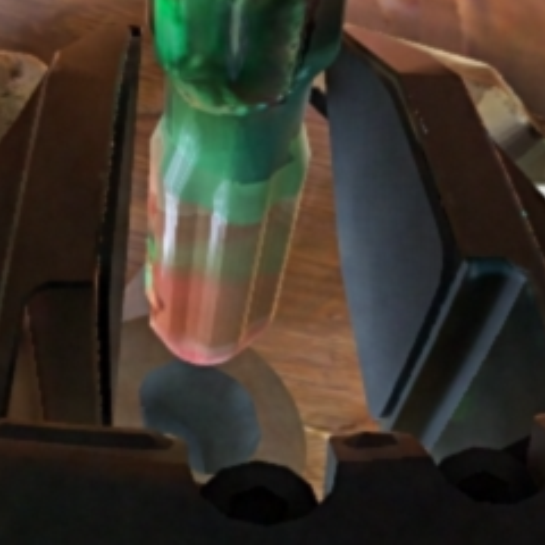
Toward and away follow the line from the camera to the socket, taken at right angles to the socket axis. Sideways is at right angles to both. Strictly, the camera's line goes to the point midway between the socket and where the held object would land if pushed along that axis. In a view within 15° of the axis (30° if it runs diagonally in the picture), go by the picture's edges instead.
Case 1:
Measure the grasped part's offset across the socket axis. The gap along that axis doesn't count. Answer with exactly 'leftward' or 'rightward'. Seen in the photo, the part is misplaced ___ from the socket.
leftward
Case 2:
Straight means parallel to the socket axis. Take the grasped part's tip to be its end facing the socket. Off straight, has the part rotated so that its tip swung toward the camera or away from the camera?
Away from the camera
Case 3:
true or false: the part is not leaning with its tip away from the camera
false
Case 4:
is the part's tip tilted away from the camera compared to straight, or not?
yes
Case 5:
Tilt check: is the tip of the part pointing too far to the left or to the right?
right
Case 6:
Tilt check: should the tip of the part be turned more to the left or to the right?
left
